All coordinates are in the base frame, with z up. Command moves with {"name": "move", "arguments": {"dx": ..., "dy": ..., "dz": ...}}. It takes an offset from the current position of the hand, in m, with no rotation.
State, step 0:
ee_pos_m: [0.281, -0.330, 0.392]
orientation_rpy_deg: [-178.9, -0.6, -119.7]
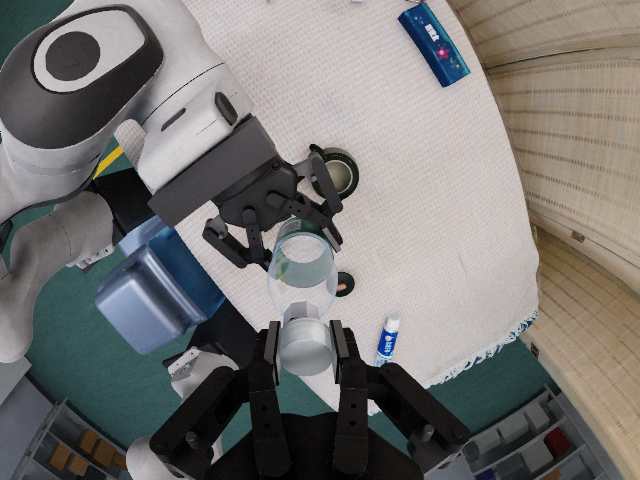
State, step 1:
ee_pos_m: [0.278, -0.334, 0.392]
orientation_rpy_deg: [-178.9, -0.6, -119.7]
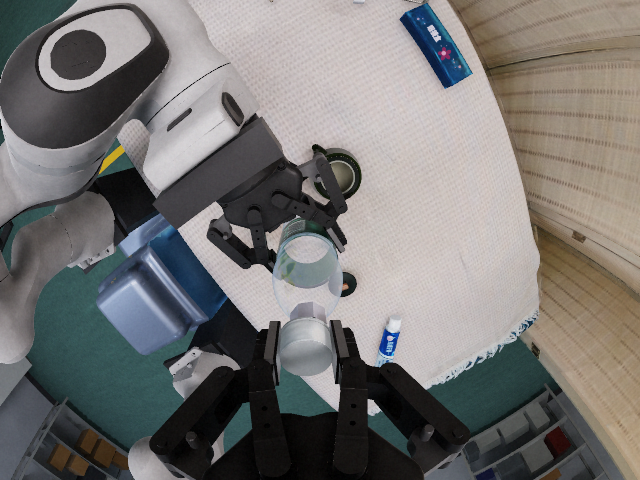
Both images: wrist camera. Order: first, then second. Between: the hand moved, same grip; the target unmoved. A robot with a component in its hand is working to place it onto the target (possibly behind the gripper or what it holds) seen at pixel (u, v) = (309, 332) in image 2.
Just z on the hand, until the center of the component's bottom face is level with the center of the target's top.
{"name": "move", "arguments": {"dx": 0.000, "dy": 0.000, "dz": -0.007}}

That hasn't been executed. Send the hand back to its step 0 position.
{"name": "move", "arguments": {"dx": 0.003, "dy": 0.004, "dz": 0.000}}

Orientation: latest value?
[-178.9, -0.6, -119.7]
